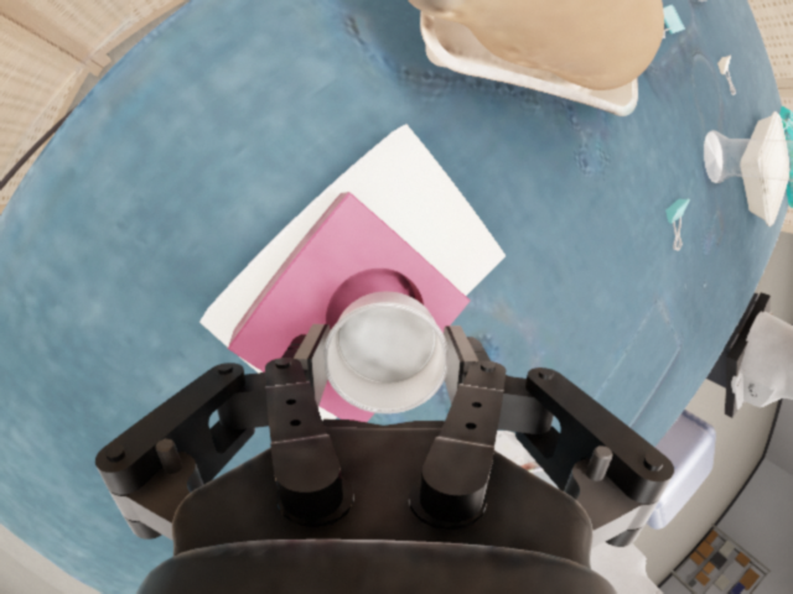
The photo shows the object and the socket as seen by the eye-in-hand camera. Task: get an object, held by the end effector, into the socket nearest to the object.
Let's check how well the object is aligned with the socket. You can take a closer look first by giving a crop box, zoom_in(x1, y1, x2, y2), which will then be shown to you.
zoom_in(250, 230, 440, 420)
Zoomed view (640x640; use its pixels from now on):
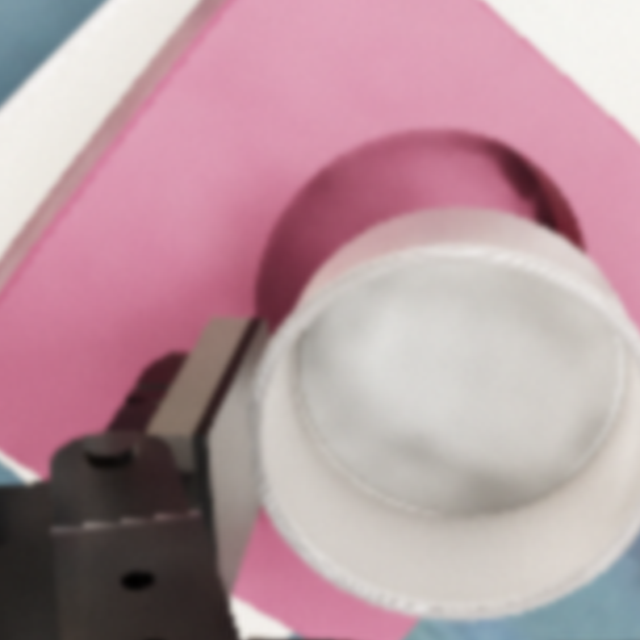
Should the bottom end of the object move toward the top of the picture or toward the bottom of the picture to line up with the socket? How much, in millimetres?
5.4 mm up
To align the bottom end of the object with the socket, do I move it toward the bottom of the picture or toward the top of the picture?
up
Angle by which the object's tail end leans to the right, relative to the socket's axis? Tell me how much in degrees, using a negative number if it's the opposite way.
-16
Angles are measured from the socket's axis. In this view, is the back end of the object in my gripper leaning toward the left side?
Yes
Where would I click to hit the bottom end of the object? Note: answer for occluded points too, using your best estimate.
(459, 371)
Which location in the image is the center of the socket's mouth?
(426, 298)
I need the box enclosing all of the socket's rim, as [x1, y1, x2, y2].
[255, 129, 588, 454]
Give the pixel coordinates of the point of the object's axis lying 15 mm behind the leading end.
(458, 423)
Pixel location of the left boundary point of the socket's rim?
(254, 314)
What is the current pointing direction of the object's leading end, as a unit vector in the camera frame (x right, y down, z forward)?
[-0.02, -0.32, 0.95]
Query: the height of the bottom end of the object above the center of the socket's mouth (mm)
15.0
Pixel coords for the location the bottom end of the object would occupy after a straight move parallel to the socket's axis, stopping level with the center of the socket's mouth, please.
(432, 333)
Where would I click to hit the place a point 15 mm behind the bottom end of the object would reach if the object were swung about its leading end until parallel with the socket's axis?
(491, 416)
